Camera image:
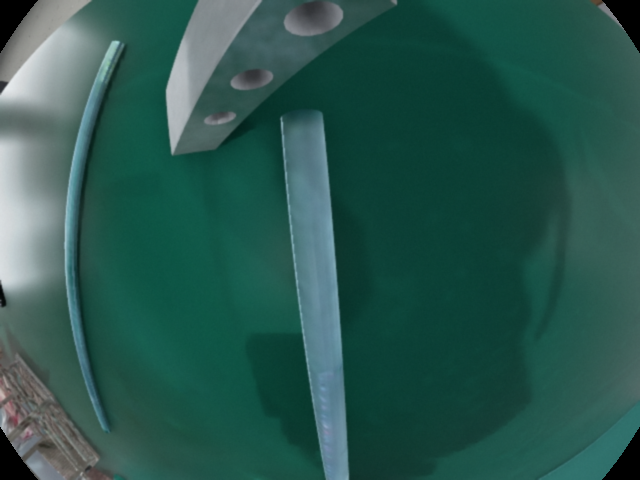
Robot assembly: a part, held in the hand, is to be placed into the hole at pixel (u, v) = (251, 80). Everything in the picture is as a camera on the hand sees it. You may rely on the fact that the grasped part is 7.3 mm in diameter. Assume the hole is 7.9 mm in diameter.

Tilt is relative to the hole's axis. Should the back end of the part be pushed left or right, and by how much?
Right, 6°
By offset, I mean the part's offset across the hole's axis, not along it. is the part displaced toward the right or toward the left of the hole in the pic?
toward the right
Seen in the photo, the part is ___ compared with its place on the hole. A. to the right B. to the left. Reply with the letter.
A
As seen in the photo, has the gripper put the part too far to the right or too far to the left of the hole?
It has put it too far to the right.
